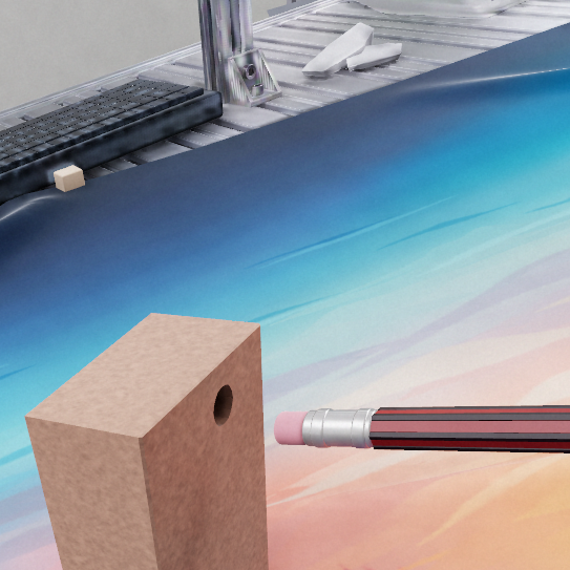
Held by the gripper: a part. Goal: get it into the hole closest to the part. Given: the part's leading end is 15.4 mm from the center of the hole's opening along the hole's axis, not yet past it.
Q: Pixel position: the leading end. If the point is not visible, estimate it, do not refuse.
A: [279, 428]
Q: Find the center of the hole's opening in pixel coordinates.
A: [223, 405]
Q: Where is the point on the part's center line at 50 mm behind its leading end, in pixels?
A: [524, 429]
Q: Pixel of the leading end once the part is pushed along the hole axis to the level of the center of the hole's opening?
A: [218, 418]
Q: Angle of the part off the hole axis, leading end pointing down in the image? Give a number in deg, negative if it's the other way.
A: 8
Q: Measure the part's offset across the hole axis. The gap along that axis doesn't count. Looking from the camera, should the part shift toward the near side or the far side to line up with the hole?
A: Far side
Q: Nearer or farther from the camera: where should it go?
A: farther
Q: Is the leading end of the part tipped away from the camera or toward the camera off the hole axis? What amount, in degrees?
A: away, 5°
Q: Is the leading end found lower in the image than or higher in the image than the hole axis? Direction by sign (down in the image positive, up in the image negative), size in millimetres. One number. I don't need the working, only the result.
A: 3
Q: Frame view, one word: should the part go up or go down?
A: up
